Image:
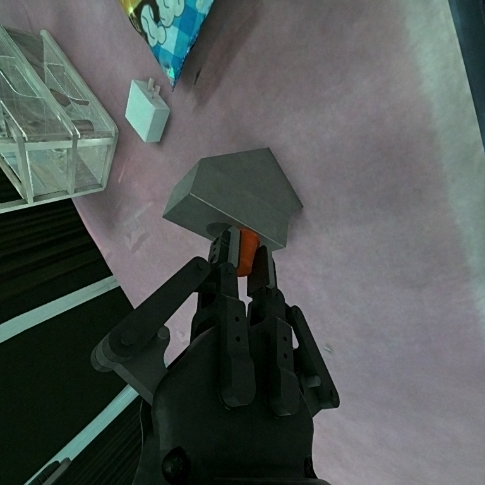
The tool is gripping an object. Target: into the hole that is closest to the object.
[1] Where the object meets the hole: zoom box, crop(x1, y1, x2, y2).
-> crop(170, 190, 310, 330)
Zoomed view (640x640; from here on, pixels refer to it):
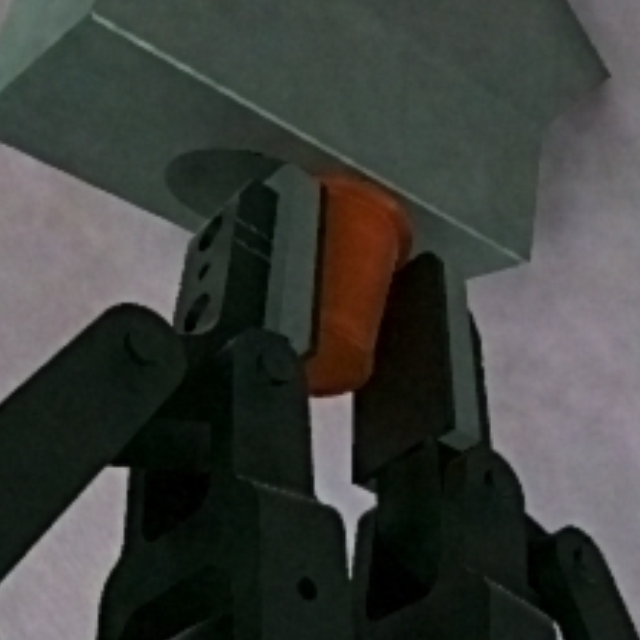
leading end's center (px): (327, 230)
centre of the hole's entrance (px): (251, 195)
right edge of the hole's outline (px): (338, 213)
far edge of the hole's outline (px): (246, 231)
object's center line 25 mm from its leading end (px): (309, 344)
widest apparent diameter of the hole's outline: 179 px
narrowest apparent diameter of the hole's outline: 79 px
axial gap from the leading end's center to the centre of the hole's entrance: 5.4 mm
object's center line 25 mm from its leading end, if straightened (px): (301, 361)
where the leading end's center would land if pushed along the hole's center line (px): (332, 204)
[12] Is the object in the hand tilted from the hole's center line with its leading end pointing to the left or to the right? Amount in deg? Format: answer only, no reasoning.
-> left, 1°
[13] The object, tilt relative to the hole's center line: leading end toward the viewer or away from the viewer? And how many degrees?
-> away, 15°
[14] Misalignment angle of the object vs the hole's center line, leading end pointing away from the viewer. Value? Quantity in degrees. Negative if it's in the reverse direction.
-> +15
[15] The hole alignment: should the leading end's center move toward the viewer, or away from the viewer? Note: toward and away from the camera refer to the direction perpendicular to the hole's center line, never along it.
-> away
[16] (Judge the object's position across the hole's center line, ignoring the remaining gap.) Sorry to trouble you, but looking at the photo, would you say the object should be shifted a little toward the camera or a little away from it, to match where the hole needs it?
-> away
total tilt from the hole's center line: 15°
